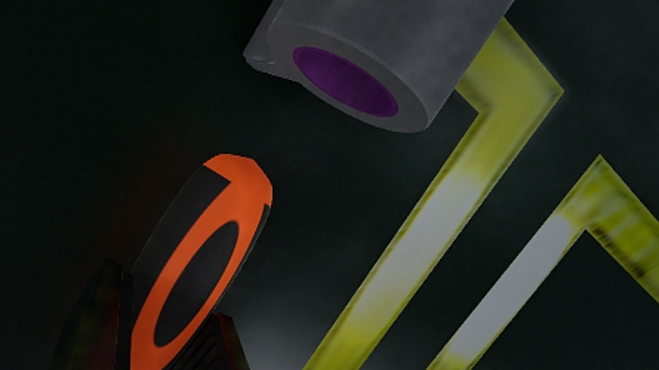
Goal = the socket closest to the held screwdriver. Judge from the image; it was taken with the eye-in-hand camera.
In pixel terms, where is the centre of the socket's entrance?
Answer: [343, 83]

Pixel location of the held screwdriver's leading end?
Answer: [253, 159]

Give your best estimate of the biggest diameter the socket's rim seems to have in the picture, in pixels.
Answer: 108 px

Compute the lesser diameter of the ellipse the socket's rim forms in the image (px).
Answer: 36 px

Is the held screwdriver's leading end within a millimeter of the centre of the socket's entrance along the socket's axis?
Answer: no

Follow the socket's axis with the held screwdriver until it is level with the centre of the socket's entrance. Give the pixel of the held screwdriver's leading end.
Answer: [309, 67]

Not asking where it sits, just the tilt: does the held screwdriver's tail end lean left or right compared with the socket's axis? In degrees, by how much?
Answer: 0°

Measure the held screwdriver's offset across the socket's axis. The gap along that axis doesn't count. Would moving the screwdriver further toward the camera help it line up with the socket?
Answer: Yes
